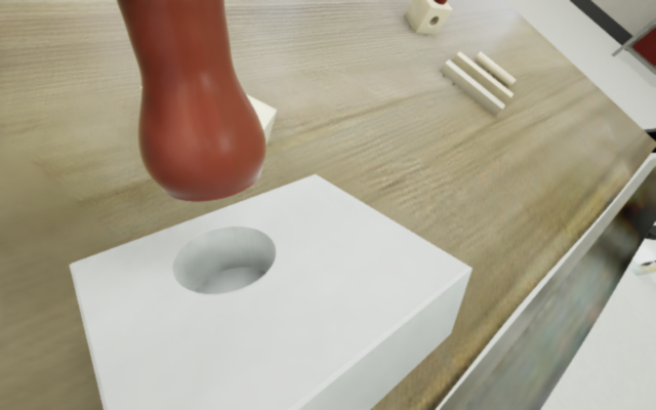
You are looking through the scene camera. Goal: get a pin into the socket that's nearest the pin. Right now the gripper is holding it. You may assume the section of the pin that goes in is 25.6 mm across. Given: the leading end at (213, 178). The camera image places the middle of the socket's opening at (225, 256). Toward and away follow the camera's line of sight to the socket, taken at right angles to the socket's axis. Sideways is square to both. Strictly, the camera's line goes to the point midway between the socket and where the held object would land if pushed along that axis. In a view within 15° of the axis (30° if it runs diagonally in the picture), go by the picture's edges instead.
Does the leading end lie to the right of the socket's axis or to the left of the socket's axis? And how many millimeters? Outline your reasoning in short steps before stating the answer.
Leading end at (213, 178), socket at (225, 256)
Gap along the axis ≈ 23.7 mm
Pushed straight in, it lands at (229, 255)
Its miss has a component of 3.4 px right
Scale that way ≈ 3.92 px/mm
Offset = 3.4 / 3.92 = 0.9 mm
Answer: right, 0.9 mm
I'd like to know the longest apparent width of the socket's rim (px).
105 px
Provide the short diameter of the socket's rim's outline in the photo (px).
64 px
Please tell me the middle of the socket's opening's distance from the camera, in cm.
9.4 cm
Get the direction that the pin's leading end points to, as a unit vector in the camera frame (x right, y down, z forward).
[0.02, 0.84, 0.54]
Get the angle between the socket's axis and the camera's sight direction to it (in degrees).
50°
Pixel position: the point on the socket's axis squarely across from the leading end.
(209, 178)
